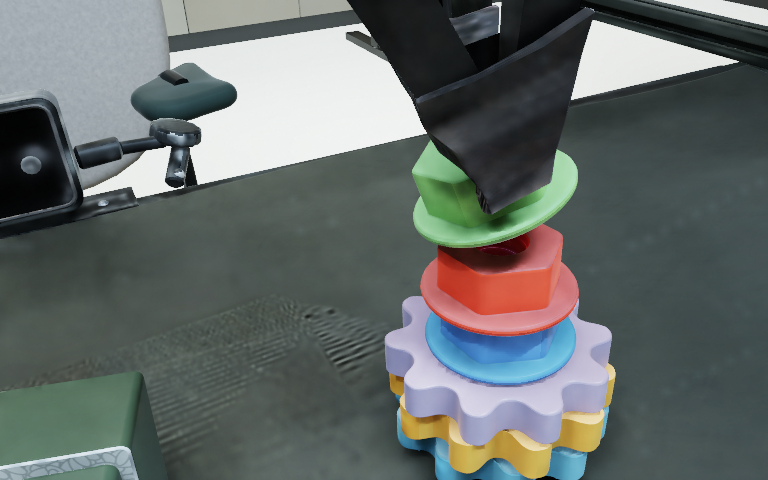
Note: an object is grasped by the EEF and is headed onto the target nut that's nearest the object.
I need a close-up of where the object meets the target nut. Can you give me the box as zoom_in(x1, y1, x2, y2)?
zoom_in(350, 20, 640, 310)
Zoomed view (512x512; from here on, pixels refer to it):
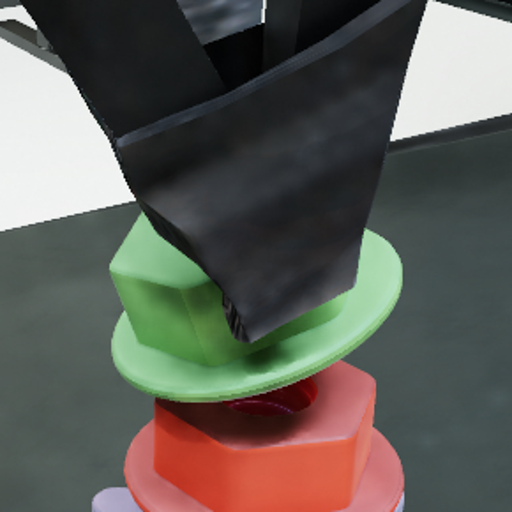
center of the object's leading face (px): (255, 315)
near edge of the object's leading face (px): (253, 401)
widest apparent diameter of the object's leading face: 302 px
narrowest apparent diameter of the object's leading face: 148 px
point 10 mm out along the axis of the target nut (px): (270, 313)
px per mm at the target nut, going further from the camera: 4.2
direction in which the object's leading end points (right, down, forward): [0.37, 0.79, 0.49]
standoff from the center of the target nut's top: 1.0 cm
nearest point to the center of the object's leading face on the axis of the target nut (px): (270, 315)
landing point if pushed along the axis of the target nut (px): (250, 386)
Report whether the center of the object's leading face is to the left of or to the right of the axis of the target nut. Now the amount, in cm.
left, 0.2 cm
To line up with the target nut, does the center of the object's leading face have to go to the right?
yes
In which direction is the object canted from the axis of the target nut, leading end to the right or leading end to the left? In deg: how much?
right, 20°
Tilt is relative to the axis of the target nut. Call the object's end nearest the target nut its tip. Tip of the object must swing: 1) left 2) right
1
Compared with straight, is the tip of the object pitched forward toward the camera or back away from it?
The tip is pitched back away from the camera.
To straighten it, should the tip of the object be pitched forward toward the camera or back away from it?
The tip should be pitched forward toward the camera.
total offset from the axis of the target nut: 0.2 cm
